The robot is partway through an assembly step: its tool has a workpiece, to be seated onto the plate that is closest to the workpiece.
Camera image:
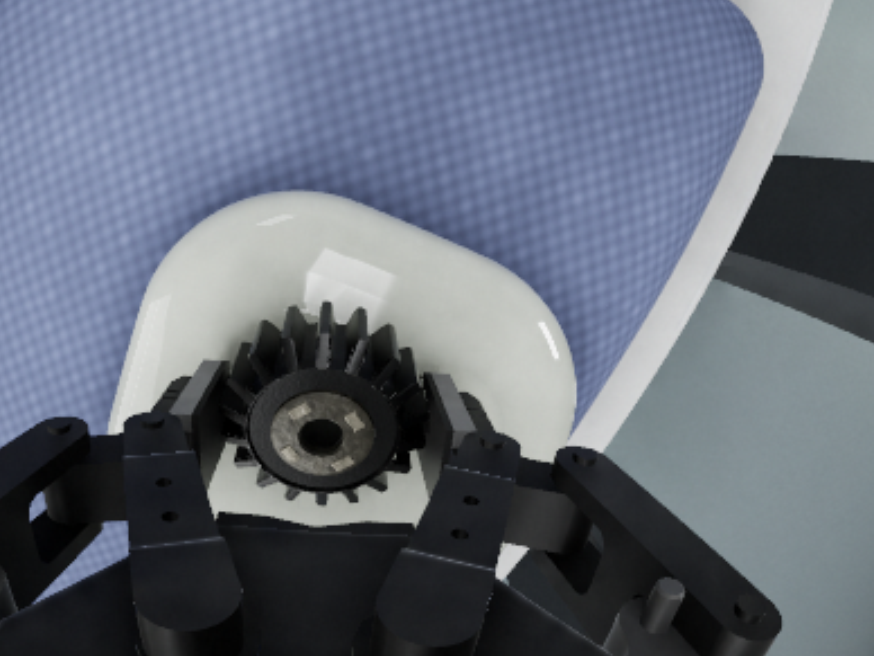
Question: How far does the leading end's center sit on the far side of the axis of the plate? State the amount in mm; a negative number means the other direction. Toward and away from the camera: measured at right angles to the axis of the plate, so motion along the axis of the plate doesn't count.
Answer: -28.8
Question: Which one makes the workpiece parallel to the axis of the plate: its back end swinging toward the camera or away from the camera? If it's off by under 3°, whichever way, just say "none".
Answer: Toward
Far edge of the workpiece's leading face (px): [323, 462]
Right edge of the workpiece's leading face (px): [420, 391]
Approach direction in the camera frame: [0.02, -0.29, 0.96]
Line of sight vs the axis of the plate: 30°
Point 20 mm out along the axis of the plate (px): [336, 508]
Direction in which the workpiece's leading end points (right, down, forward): [0.02, -0.45, 0.89]
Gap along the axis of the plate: 4.9 mm
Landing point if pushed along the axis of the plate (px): [325, 381]
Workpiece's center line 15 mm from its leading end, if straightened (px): [323, 410]
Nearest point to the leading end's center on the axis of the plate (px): [337, 480]
